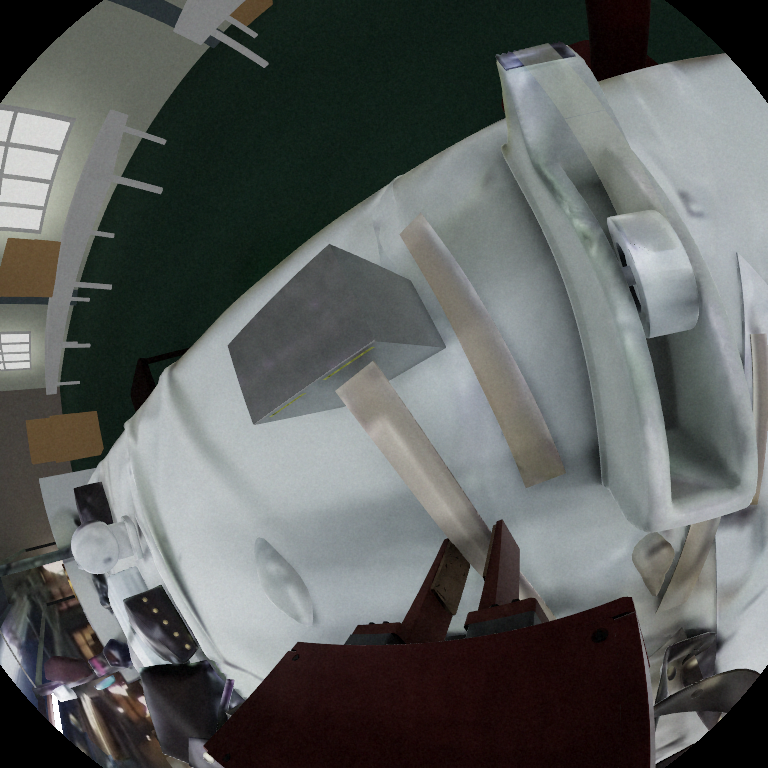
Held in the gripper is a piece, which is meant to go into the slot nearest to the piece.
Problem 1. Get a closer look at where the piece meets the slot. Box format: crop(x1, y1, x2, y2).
crop(260, 300, 530, 570)
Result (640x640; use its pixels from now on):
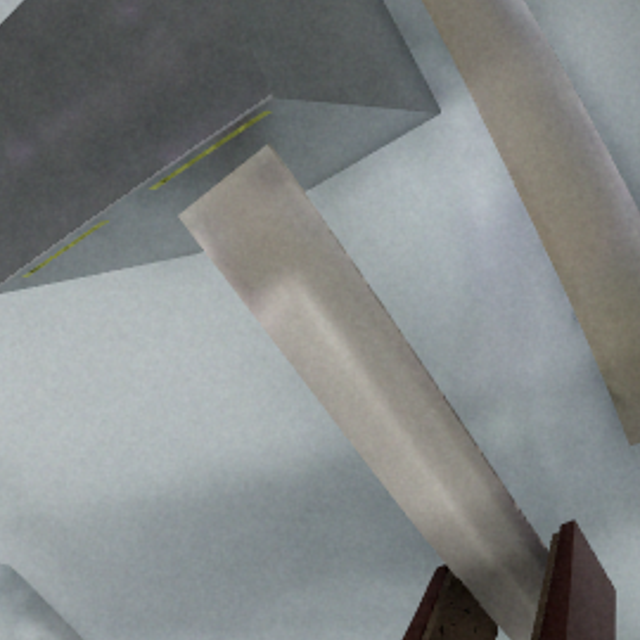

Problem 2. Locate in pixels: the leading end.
(219, 178)

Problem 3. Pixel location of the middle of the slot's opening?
(206, 152)

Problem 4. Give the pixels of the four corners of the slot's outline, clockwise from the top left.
(157, 183), (253, 118), (259, 118), (164, 182)

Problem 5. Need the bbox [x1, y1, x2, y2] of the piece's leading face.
[174, 142, 269, 211]

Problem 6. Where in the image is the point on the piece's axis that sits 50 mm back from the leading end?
(372, 382)

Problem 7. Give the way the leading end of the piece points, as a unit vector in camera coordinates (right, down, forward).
[-0.59, -0.80, -0.10]

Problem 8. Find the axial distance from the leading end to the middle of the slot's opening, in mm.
6 mm

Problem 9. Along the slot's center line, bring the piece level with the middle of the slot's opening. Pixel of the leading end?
(208, 151)

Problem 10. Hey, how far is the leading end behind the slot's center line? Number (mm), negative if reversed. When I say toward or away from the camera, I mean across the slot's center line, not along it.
0

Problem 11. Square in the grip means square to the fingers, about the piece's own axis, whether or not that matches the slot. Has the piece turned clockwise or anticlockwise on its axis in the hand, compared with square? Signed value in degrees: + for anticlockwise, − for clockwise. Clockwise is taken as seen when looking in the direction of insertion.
0

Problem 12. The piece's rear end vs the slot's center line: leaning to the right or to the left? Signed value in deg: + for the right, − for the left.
13

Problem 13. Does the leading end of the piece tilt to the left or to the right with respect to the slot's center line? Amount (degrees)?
Left, 13°

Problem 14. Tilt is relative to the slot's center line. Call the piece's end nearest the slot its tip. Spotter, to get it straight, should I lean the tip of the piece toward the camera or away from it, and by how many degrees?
Away from the camera, 15°

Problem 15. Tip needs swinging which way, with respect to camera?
Away from the camera.
